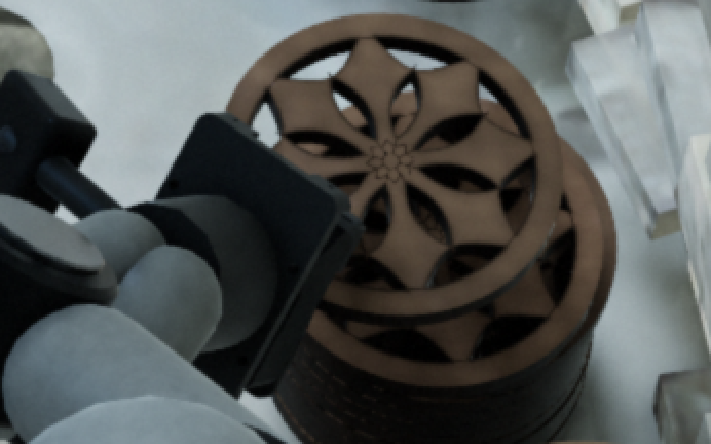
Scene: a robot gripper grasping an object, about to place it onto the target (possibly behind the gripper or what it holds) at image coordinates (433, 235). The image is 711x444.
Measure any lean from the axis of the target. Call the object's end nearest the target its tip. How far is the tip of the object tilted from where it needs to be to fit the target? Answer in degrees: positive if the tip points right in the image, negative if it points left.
-1.5°
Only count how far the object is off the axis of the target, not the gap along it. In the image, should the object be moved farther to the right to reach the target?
Yes
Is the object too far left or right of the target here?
left
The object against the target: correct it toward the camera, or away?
toward the camera
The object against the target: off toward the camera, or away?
away
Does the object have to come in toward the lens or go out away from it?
in
